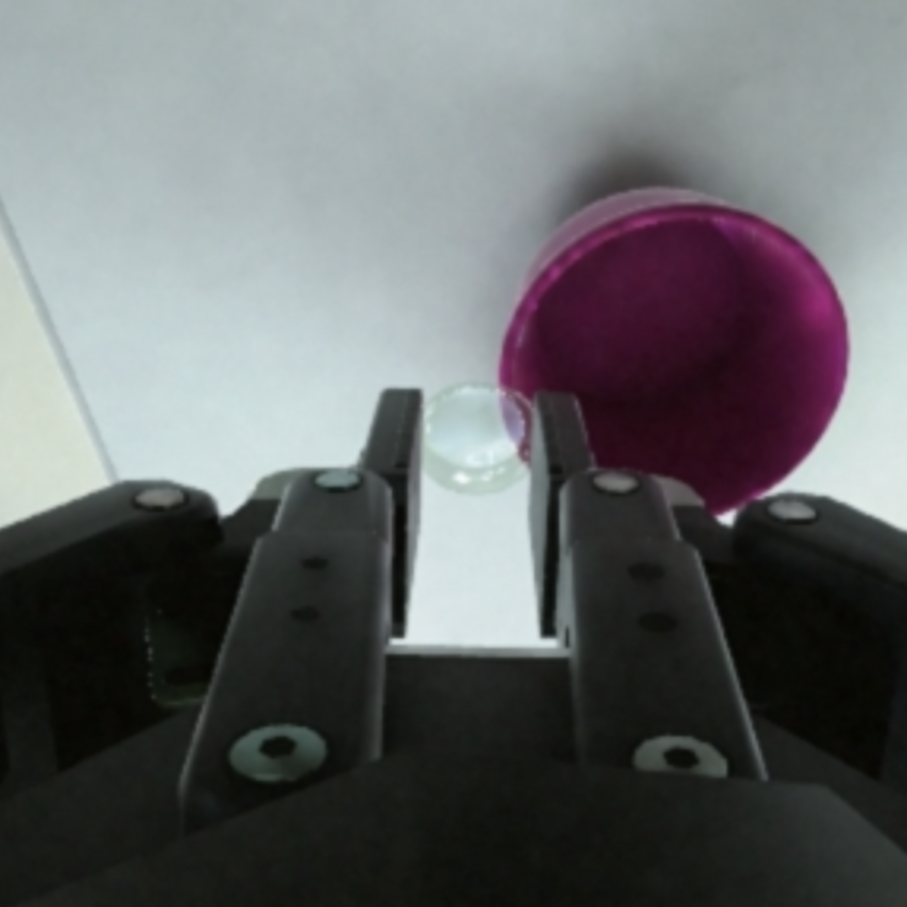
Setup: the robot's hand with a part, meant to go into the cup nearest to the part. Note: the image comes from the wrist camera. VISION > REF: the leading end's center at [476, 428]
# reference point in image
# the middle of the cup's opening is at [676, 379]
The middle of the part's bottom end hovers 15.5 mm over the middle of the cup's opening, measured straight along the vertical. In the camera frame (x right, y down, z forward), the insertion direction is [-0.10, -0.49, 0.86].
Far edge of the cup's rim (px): [708, 512]
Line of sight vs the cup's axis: 29 deg
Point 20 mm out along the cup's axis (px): [704, 438]
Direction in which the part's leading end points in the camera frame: [-0.03, -0.58, 0.81]
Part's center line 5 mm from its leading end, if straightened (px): [478, 445]
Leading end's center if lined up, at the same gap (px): [697, 424]
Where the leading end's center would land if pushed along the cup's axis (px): [470, 382]
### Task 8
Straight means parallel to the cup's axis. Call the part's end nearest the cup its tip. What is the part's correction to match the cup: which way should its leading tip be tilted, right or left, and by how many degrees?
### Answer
Left, 5 degrees
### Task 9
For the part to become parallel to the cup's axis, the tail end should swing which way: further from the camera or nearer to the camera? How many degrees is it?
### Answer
Nearer, 4 deg
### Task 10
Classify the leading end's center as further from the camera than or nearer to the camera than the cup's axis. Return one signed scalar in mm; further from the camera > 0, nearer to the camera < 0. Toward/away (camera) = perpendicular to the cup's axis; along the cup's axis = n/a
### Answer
-10.3
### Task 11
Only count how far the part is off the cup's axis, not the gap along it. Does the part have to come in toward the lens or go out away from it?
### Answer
out
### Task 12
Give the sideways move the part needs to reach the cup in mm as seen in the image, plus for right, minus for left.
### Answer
+32.0 mm
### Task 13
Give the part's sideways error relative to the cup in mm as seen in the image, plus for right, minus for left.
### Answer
-32.0 mm
